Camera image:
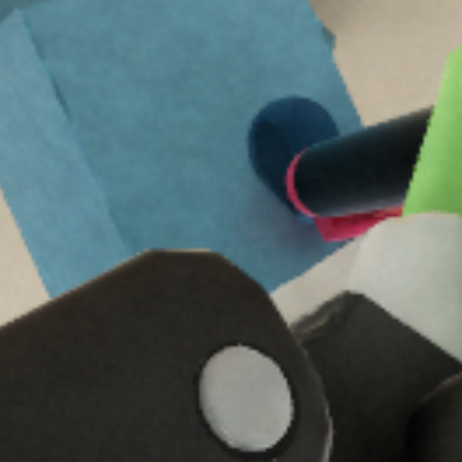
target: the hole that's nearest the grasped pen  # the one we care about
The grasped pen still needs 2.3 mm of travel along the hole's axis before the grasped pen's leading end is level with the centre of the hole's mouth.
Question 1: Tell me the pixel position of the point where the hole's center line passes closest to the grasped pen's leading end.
x=308, y=154
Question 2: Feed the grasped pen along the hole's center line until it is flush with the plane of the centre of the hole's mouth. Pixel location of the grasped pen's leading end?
x=313, y=195
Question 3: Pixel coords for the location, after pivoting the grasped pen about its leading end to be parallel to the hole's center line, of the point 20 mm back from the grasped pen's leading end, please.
x=395, y=172
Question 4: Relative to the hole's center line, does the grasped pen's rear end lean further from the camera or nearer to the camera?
Nearer
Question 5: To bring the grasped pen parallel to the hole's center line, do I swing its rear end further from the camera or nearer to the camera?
Further
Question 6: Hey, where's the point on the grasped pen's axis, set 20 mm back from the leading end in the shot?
x=387, y=177
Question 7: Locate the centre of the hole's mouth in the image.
x=300, y=157
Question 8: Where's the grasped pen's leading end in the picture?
x=321, y=193
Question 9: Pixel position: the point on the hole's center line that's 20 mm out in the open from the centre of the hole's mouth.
x=372, y=133
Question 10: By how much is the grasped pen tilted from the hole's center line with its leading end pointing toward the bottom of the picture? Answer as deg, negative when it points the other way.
-0.7
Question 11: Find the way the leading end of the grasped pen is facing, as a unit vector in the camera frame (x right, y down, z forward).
[-0.53, 0.22, 0.82]
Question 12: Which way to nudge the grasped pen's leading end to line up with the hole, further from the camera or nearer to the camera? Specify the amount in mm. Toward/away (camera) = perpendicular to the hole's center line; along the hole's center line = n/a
Nearer, 0.3 mm
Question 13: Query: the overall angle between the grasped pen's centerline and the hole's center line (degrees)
3.9°
